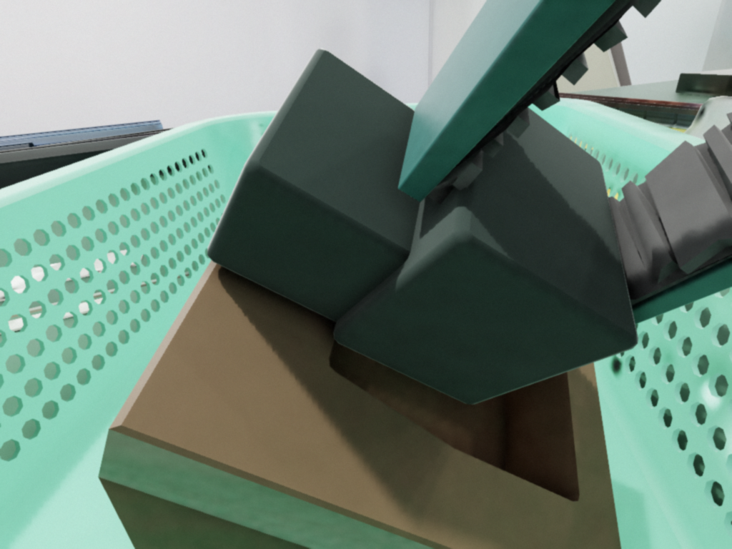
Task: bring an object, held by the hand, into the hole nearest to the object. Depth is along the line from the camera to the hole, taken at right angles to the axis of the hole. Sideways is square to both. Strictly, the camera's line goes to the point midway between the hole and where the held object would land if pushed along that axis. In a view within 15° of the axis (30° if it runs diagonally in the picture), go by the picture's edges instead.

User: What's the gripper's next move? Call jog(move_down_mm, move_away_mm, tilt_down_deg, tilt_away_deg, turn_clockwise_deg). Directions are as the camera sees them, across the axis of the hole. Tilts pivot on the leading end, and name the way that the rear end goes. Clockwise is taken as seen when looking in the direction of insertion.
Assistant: jog(29.4, 9.7, -2, 1, 1)
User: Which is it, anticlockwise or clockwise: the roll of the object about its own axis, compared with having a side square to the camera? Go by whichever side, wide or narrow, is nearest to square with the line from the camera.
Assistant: Anticlockwise
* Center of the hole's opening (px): (469, 348)
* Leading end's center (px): (369, 261)
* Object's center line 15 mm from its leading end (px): (407, 224)
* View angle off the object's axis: 44 deg
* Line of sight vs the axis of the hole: 48 deg
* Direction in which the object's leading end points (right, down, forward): [-0.50, 0.46, 0.74]
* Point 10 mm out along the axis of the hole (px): (499, 331)
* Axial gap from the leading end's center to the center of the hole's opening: 1.3 mm
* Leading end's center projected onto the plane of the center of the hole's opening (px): (366, 264)
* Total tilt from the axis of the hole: 2 deg
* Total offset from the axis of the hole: 31.0 mm
